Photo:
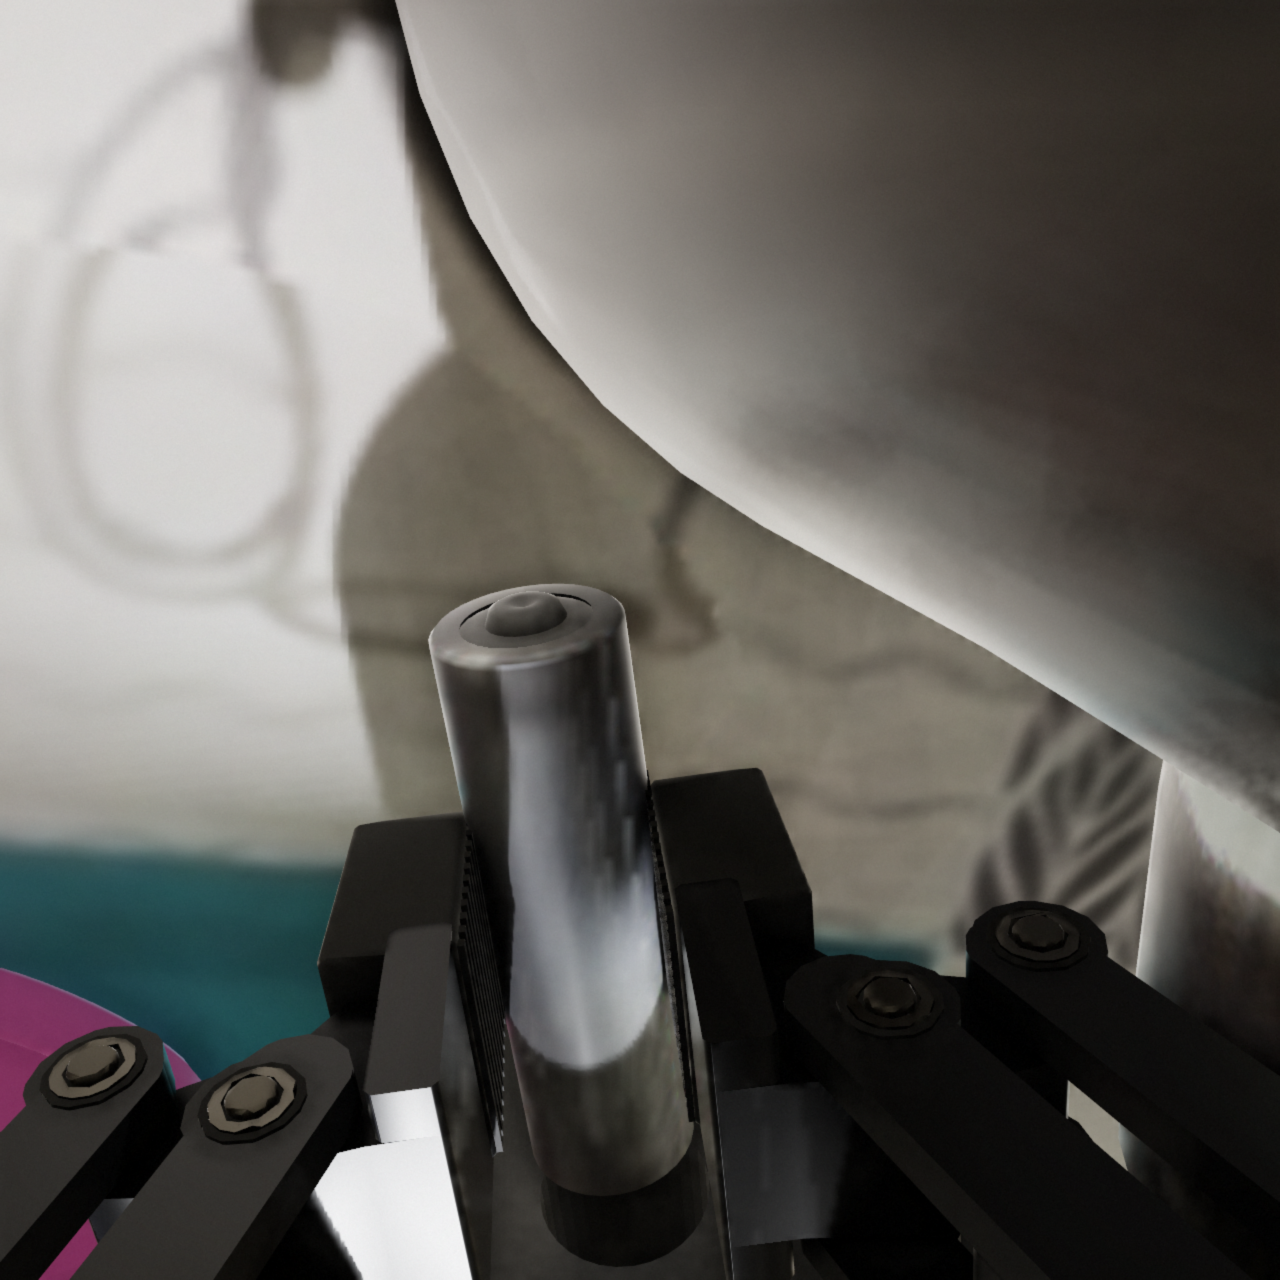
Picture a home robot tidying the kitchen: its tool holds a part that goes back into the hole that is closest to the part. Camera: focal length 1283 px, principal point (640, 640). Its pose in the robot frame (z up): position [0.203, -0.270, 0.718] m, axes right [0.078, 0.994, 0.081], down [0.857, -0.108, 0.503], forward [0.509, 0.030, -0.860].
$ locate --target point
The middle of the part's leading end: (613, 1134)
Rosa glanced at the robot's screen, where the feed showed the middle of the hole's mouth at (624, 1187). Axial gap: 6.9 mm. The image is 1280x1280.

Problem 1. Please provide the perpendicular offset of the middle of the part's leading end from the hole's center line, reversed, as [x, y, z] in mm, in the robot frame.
[0.0, 0.4, 0.0]
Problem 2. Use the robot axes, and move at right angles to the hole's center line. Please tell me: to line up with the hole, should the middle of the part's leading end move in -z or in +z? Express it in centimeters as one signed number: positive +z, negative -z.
0.00
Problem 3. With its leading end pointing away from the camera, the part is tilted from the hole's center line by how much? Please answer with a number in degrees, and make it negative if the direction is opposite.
-7
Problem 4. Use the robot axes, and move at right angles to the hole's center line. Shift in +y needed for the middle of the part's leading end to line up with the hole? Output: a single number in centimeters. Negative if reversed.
0.04
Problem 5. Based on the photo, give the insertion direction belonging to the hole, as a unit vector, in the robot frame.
[1.00, 0.00, 0.00]
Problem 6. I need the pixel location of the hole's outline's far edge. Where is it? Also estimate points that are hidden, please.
(615, 1118)
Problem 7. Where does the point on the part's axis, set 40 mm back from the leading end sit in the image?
(540, 706)
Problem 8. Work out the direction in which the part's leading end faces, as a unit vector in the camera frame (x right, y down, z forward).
[0.12, 0.91, 0.41]
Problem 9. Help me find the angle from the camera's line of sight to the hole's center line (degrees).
37 degrees
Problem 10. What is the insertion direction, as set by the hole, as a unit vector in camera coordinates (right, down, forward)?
[0.08, 0.86, 0.51]
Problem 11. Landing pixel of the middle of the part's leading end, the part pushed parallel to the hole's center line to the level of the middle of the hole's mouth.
(620, 1188)
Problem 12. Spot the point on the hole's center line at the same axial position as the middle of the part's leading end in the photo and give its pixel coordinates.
(617, 1134)
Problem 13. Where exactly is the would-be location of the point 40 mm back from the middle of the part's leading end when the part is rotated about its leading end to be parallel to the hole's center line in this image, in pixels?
(560, 739)
